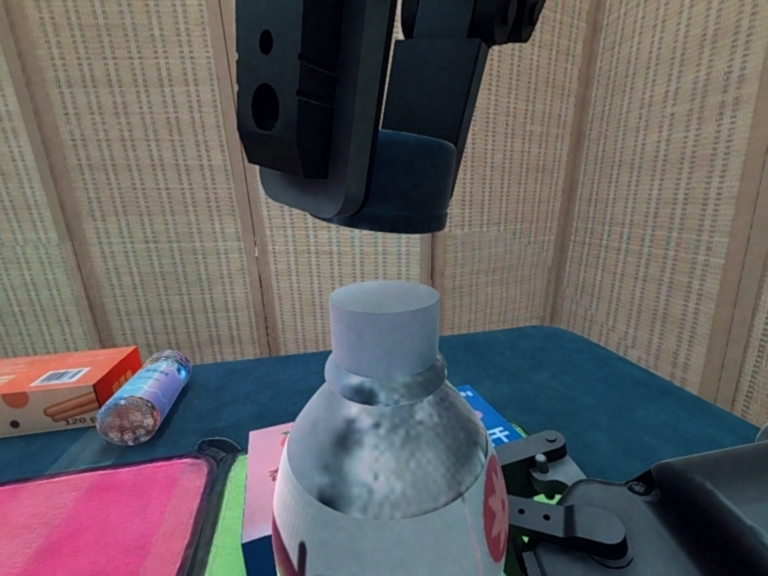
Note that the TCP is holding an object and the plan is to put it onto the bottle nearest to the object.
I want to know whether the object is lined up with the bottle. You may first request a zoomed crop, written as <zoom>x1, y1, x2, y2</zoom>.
<zoom>220, 80, 500, 360</zoom>
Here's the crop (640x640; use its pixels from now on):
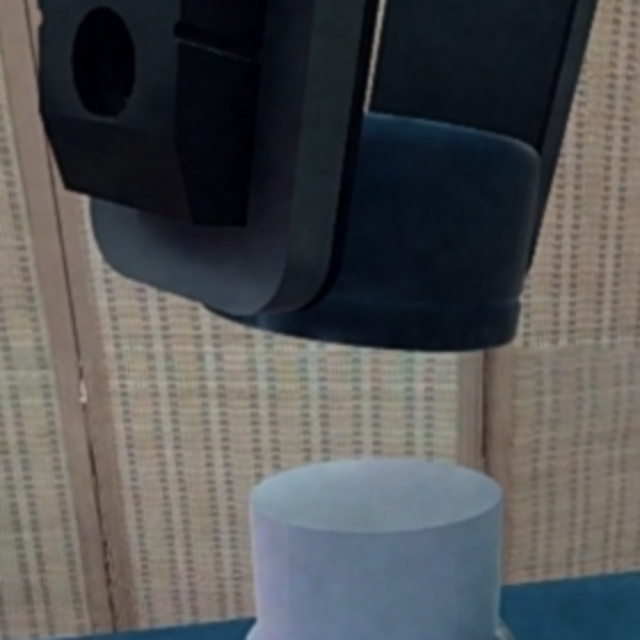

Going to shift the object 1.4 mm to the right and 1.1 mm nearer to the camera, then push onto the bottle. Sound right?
No. Tilt the object's rear end 7° to the left and 5° further from the camera, pivoting on its bottom. Then make that move, and push it straight on.

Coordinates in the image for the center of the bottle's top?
(375, 488)

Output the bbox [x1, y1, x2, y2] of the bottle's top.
[248, 456, 502, 530]

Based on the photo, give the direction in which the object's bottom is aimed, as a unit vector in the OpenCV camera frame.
[-0.12, 0.93, 0.35]

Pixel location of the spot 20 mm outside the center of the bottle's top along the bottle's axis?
(373, 296)

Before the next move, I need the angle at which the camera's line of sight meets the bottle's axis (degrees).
73°

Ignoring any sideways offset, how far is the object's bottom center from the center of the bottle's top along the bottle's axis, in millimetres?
17.8 mm

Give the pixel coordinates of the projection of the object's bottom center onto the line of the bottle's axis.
(373, 319)

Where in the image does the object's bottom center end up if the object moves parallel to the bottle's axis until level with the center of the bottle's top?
(362, 485)
